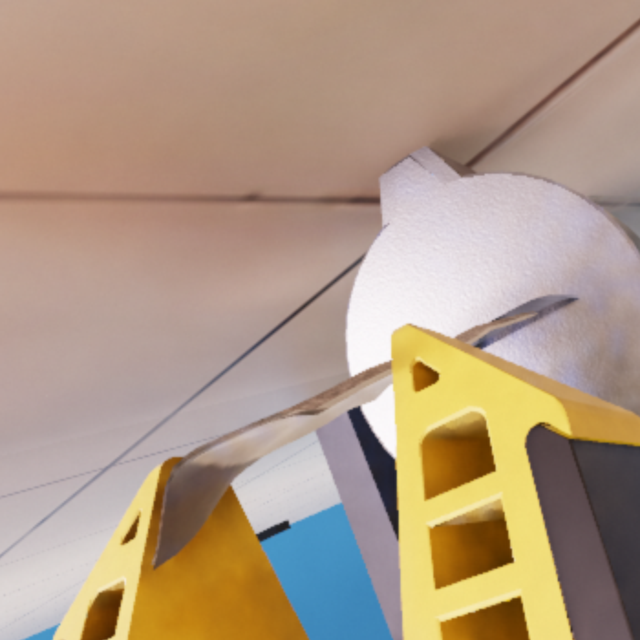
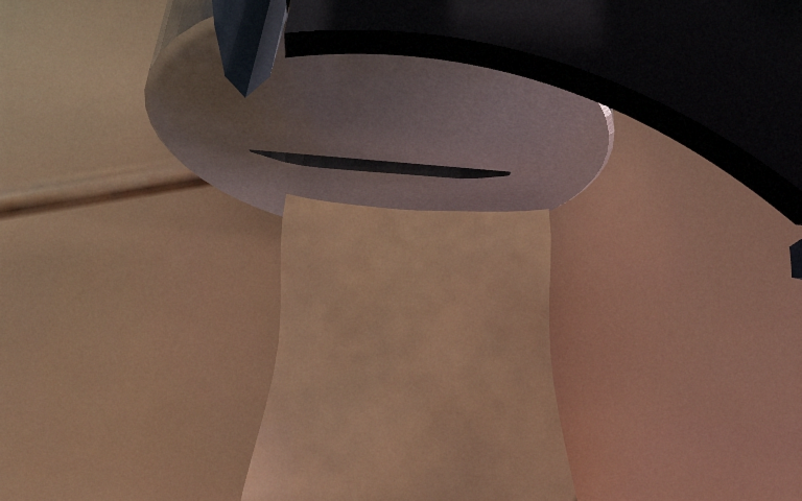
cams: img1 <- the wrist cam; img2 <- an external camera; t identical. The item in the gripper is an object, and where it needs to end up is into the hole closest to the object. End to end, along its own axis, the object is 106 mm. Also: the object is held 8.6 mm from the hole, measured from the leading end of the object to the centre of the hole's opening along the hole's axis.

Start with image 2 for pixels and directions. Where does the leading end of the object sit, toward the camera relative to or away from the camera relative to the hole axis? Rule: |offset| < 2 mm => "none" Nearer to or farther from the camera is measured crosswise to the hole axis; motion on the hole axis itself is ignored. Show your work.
Image 2: leading end at (417, 204), hole at (381, 166)
Image 1: leading end at (449, 351), hole at (485, 335)
Let g be the gap along the axis, d the offset away from image 2's camera, and s the offset to the right in image 2
s ≈ 8.8 mm
In image 2 it looks 7.4 mm out along the axis: 0.89 g + 0.45 d - 0.02 s = 7.4
In image 1 it looks 4.0 mm across the axis (down is positive): -0.91 d + 0.42 s = 4.0
Solving: g = 8.7 mm, d = -0.3 mm
Final answer: none
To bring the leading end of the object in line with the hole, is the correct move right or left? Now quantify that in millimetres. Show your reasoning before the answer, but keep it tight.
Leading end at (417, 204), hole at (381, 166)
Gap along the axis ≈ 8.6 mm
Pushed straight in, it lands at (420, 169)
Its miss has a component of 39.3 px right
Scale that way ≈ 4.44 px/mm
Offset = 39.3 / 4.44 = 8.9 mm
Final answer: 8.9 mm left
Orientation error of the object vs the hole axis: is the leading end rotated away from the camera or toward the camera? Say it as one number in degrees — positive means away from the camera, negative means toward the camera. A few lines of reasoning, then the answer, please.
If it were straight, the object would be seen about 67° from end-on
It's seen about 59° from end-on
Its rear end leans 67 - 59 = 8° toward the camera, so its leading end points away from the camera
Final answer: 8
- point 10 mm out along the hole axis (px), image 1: (472, 336)
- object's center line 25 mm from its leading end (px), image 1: (414, 368)
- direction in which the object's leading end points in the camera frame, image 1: [0.43, -0.02, 0.90]
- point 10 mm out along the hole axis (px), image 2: (377, 208)
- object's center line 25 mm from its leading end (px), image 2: (412, 313)
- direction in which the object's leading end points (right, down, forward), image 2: [0.05, -0.90, 0.44]
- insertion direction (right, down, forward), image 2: [0.07, -0.95, 0.30]
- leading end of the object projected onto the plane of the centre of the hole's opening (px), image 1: (461, 350)
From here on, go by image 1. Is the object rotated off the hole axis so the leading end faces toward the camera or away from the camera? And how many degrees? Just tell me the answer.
3 degrees away
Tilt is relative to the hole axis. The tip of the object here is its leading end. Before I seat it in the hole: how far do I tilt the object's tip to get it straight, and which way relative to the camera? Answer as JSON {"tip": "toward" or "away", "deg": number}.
{"tip": "toward", "deg": 3}
